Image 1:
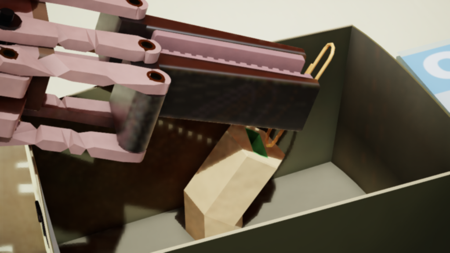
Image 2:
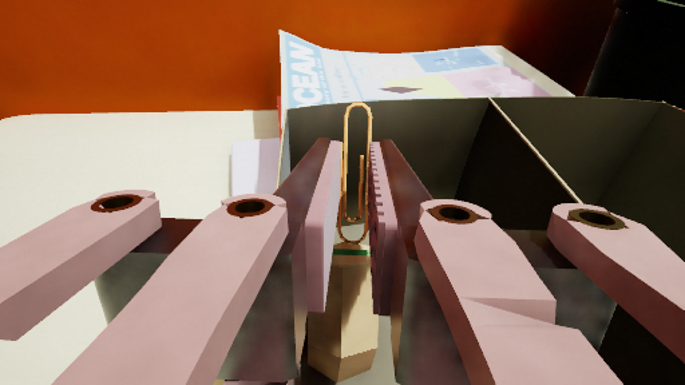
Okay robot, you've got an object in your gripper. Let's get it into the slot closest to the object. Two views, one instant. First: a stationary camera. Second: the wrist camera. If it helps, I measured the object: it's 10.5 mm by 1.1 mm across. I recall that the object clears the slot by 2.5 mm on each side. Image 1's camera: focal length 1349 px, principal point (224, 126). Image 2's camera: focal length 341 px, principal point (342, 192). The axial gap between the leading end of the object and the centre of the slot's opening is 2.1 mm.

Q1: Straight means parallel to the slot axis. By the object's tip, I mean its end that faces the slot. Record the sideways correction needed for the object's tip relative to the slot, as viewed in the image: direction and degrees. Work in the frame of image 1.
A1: Left, 3°
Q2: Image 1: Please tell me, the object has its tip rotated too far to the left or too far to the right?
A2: Too far to the right.
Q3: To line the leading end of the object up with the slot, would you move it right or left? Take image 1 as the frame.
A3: left
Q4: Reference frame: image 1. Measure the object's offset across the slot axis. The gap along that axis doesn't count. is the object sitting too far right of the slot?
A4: yes
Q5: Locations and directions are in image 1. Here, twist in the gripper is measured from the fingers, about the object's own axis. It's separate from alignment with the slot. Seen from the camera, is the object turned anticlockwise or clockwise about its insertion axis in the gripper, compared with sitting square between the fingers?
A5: Clockwise
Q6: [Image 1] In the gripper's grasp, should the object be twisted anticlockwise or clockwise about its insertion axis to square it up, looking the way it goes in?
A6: Anticlockwise
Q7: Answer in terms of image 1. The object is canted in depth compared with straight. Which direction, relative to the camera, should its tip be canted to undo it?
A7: Toward the camera
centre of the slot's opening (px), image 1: (256, 142)
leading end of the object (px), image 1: (266, 144)
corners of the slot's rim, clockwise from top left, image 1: (245, 127), (258, 133), (267, 158), (253, 152)
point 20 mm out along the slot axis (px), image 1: (286, 101)
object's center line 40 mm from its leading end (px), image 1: (322, 59)
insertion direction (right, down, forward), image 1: [-0.53, 0.74, 0.41]
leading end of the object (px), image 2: (352, 244)
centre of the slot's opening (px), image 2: (344, 252)
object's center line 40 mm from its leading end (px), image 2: (355, 125)
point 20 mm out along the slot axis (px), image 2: (345, 193)
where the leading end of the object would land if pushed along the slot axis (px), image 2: (352, 250)
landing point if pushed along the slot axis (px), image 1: (263, 148)
